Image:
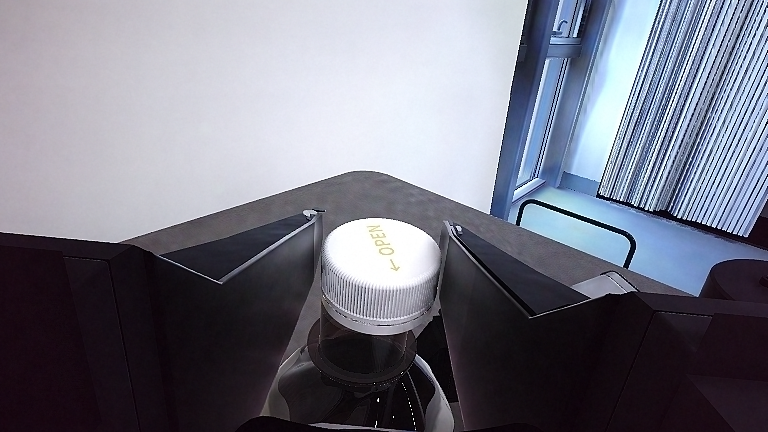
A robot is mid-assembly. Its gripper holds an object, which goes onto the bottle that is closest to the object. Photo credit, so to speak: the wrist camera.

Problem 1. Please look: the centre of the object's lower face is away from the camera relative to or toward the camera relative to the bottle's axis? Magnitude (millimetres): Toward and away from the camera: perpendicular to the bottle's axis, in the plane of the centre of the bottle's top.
toward, 0.2 mm

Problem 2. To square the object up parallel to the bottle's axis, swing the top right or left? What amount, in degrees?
right, 1°

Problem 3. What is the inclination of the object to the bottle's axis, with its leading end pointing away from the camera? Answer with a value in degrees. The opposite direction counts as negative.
+3

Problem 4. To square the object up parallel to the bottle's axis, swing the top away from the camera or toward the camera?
away

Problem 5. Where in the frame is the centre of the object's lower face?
(377, 293)

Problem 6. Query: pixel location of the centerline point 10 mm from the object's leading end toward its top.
(380, 263)

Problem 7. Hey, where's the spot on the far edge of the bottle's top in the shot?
(369, 276)

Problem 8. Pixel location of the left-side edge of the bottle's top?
(321, 298)

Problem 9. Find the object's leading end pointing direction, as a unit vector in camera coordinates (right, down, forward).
[-0.08, 0.86, 0.50]

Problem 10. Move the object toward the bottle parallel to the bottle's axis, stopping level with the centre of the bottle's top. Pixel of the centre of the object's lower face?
(376, 304)

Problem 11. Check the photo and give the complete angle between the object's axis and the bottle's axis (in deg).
3°
